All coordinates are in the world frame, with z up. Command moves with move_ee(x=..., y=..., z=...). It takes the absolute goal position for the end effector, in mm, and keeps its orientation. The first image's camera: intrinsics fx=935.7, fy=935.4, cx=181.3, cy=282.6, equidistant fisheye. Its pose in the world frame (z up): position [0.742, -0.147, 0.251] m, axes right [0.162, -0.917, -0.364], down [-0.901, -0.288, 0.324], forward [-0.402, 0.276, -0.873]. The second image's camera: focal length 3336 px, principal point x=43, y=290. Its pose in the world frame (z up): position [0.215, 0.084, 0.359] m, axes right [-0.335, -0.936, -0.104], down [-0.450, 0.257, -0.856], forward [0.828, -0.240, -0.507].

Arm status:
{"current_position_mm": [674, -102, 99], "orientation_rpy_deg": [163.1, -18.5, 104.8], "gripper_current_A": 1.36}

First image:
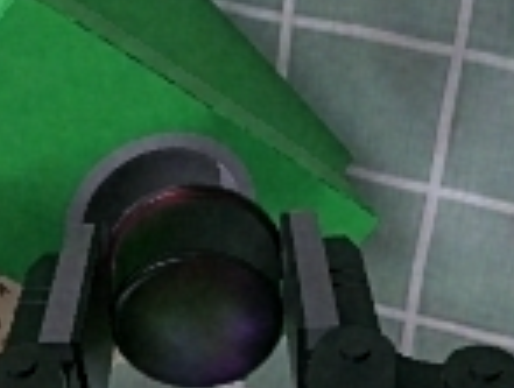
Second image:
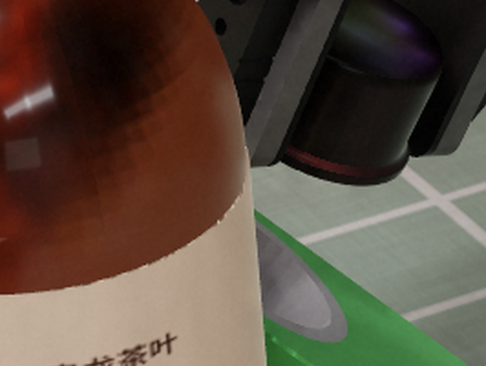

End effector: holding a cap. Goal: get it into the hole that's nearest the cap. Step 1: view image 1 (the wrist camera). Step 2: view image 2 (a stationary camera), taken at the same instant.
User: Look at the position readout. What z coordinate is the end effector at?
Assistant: 99
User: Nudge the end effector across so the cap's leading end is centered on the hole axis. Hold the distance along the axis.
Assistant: move_ee(x=668, y=-103, z=97)
